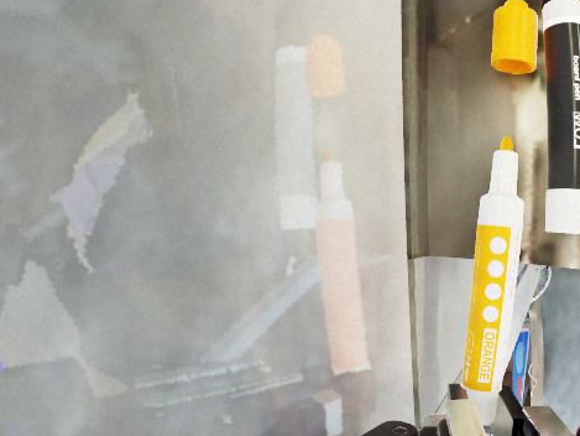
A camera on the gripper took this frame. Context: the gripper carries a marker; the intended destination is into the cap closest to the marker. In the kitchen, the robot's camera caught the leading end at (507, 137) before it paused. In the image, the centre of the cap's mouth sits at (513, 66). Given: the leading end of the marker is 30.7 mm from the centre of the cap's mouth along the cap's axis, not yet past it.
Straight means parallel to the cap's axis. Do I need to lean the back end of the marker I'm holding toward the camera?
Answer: No.
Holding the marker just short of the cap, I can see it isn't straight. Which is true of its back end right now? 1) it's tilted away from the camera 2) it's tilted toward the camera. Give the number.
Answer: 2
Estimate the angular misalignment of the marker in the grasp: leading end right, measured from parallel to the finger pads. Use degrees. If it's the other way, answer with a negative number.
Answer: 2
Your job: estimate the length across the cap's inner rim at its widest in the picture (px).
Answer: 35 px
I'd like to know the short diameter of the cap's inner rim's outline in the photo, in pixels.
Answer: 12 px
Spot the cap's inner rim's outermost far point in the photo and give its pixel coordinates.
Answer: (513, 72)
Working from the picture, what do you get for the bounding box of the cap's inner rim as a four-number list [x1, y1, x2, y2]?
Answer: [496, 59, 531, 72]
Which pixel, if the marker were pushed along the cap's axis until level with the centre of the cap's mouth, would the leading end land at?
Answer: (511, 66)
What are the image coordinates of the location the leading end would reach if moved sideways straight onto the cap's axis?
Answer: (509, 137)
